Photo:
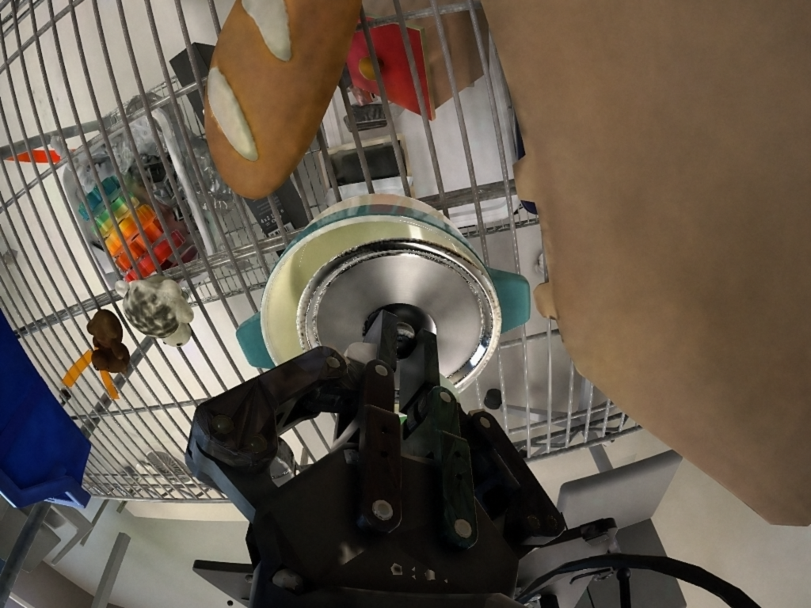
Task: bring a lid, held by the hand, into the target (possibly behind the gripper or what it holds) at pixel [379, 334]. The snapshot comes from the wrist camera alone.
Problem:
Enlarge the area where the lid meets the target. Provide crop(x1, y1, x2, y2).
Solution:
crop(170, 0, 670, 500)
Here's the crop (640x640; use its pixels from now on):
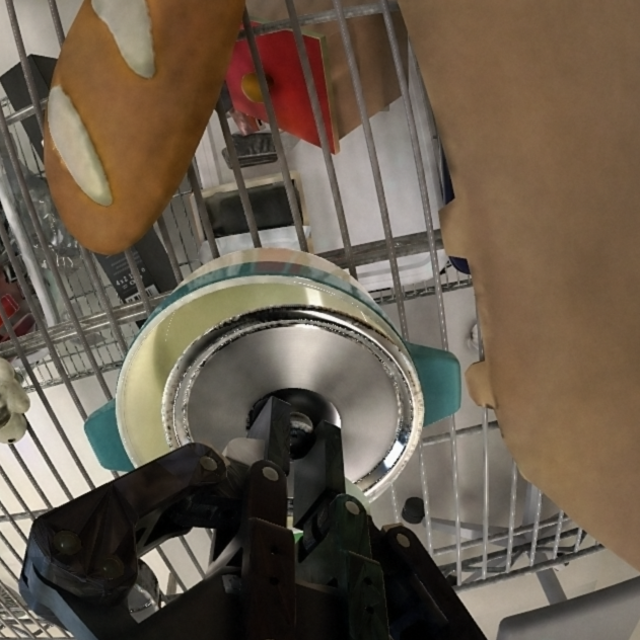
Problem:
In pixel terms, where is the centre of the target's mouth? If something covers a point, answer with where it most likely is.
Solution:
(268, 427)
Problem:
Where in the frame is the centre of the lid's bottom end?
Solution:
(292, 420)
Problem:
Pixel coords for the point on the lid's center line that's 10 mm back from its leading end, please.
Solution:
(293, 437)
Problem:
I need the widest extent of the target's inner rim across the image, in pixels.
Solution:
294
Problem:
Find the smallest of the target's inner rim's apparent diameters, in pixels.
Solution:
248
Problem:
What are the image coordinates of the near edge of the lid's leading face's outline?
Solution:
(294, 317)
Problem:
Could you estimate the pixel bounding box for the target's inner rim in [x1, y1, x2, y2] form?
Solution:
[120, 283, 414, 532]
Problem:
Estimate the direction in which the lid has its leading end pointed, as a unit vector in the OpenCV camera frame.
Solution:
[-0.02, -0.55, 0.84]
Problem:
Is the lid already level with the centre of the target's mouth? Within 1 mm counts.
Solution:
No
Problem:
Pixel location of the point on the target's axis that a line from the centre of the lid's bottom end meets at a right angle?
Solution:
(267, 438)
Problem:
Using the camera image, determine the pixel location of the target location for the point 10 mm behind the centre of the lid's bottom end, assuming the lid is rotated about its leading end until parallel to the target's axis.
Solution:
(293, 435)
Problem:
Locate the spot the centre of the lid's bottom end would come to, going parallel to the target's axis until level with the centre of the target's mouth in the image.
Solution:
(292, 410)
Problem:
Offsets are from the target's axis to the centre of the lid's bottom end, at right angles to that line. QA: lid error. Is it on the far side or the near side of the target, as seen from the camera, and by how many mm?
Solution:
Near side, 8.1 mm
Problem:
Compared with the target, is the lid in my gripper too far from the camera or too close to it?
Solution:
It's too close to the camera.
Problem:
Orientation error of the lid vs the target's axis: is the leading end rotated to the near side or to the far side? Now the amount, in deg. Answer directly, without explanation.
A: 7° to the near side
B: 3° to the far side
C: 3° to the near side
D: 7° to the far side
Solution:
C
